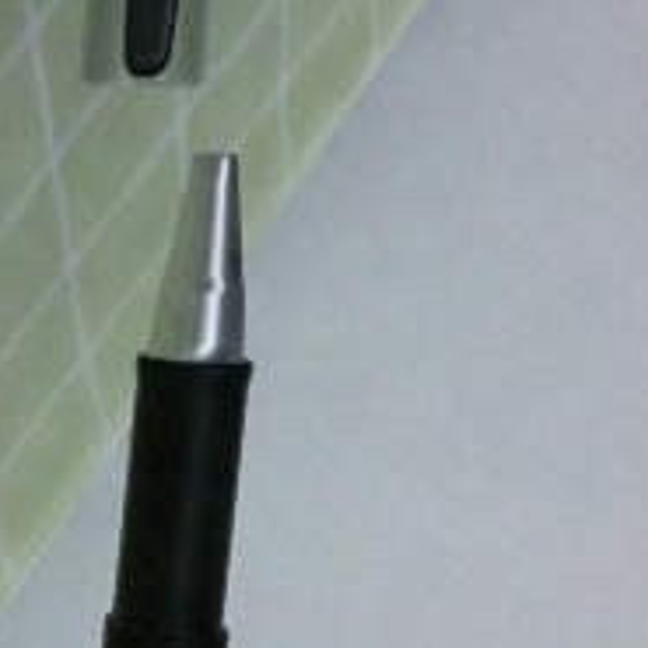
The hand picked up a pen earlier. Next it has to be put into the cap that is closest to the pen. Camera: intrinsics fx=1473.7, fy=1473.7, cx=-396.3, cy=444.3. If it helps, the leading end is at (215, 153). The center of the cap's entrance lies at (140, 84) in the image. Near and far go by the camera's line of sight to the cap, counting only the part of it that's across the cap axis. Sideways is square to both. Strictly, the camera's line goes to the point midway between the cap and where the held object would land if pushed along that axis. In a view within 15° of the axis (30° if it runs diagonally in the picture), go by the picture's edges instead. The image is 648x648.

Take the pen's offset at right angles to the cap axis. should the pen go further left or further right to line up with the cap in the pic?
further left

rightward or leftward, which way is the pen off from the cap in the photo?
rightward

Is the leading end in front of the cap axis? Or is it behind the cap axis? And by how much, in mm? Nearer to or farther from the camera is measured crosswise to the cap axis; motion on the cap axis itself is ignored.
Can't tell exactly from this view: somewhere between 15.0 mm in front and 5.0 mm behind. I'd look again from closer, or from another side.
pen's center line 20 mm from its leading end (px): (188, 416)
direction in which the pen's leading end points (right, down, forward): [0.03, -0.98, -0.18]

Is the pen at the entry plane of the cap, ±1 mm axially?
no
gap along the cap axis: 5.3 mm
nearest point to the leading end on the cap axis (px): (134, 153)
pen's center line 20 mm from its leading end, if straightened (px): (189, 416)
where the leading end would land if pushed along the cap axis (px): (223, 80)
